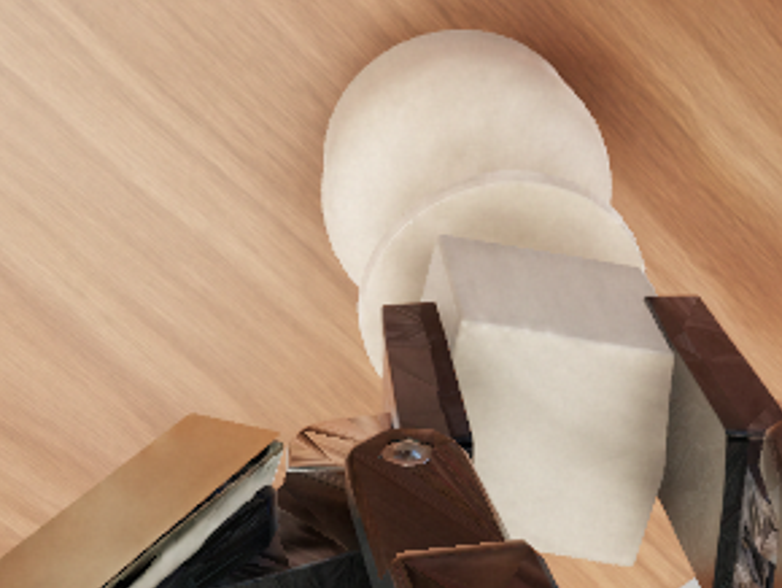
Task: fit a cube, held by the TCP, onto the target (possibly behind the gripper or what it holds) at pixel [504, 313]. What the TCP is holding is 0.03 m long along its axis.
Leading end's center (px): (514, 344)
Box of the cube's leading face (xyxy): [392, 229, 642, 451]
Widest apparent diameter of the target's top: 291 px
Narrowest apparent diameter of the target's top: 244 px
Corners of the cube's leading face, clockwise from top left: (437, 229), (642, 266), (586, 451), (392, 417)
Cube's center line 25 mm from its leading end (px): (542, 428)
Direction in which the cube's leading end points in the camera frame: [0.01, -0.37, 0.93]
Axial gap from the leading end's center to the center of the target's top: 5 mm
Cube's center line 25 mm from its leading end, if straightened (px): (549, 451)
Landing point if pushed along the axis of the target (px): (508, 325)

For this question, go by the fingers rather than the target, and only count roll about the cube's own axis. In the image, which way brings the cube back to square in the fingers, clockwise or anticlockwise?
anticlockwise

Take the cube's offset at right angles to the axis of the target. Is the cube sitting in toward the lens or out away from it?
out

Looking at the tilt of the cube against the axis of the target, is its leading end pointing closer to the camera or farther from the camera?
Farther

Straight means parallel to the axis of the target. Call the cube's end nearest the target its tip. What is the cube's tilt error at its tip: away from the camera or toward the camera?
The tip is off by 8° away from the camera.
